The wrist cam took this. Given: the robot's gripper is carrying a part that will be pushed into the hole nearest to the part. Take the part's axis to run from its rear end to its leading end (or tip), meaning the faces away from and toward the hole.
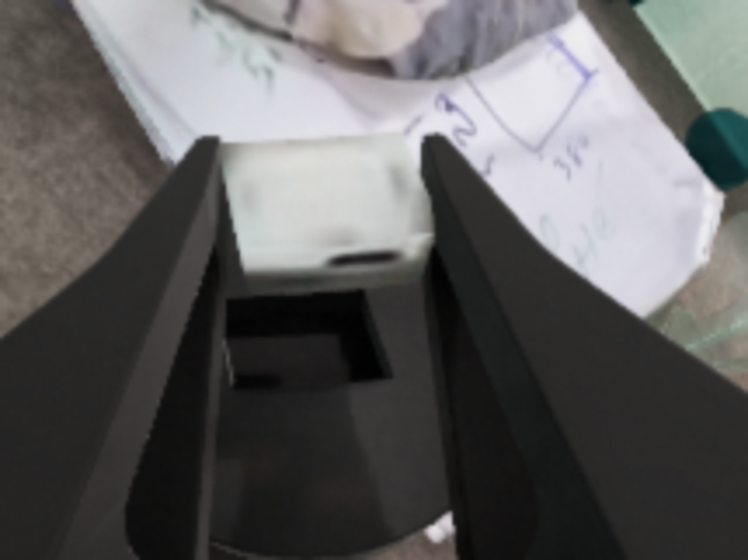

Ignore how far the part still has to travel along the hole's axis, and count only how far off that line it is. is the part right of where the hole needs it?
yes
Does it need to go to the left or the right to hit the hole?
left
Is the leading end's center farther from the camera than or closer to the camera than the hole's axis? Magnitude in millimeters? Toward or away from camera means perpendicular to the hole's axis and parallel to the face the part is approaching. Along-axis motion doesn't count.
Farther, 5.4 mm
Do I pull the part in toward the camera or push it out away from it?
Pull it in toward the camera, 5.4 mm.
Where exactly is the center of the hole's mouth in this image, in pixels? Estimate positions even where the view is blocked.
(302, 339)
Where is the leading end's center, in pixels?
(325, 242)
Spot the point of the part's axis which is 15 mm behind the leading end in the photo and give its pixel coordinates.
(326, 195)
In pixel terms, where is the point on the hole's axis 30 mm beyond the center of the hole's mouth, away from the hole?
(296, 273)
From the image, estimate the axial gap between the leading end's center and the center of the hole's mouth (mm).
28.8 mm
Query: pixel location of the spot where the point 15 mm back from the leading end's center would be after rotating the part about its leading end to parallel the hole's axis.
(326, 194)
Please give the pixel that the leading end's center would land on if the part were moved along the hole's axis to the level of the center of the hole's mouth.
(325, 310)
